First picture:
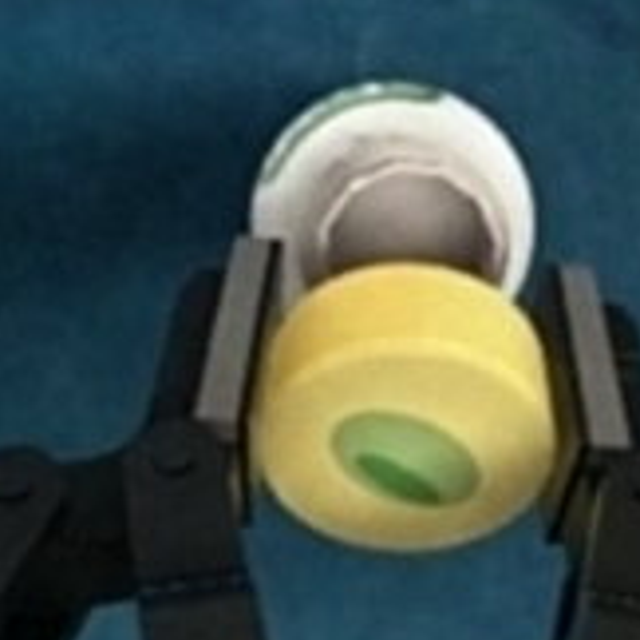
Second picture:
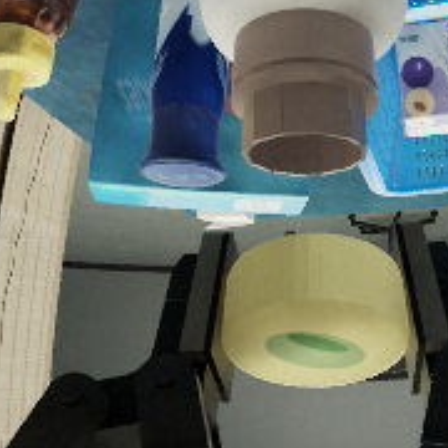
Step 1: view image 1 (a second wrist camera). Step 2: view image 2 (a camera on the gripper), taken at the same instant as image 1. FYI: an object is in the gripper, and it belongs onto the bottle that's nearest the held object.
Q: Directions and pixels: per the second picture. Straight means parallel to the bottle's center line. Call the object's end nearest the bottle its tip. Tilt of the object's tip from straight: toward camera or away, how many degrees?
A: Away, 27°

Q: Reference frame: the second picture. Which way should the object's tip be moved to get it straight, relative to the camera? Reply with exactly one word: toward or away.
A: toward

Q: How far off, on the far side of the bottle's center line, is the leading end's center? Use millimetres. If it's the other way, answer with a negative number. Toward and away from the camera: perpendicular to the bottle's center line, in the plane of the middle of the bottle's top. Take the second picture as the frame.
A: -11.8

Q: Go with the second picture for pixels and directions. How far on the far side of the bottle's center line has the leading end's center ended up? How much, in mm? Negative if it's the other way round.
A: -11.8

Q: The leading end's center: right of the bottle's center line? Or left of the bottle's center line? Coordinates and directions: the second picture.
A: right
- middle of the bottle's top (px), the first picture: (409, 258)
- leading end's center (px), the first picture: (406, 371)
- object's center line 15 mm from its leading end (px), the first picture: (406, 445)
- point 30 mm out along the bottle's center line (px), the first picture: (425, 286)
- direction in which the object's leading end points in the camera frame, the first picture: [-0.10, -0.61, 0.78]
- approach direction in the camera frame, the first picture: [-0.20, -0.19, 0.96]
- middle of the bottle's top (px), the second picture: (305, 156)
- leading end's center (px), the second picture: (314, 284)
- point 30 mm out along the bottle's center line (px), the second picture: (306, 265)
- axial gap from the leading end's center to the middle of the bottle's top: 36.5 mm
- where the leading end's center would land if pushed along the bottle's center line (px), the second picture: (312, 140)
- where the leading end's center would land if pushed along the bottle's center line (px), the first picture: (390, 321)

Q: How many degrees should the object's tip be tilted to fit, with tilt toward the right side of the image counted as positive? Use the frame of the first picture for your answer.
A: -5°

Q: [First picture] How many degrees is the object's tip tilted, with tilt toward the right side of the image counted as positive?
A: 5°
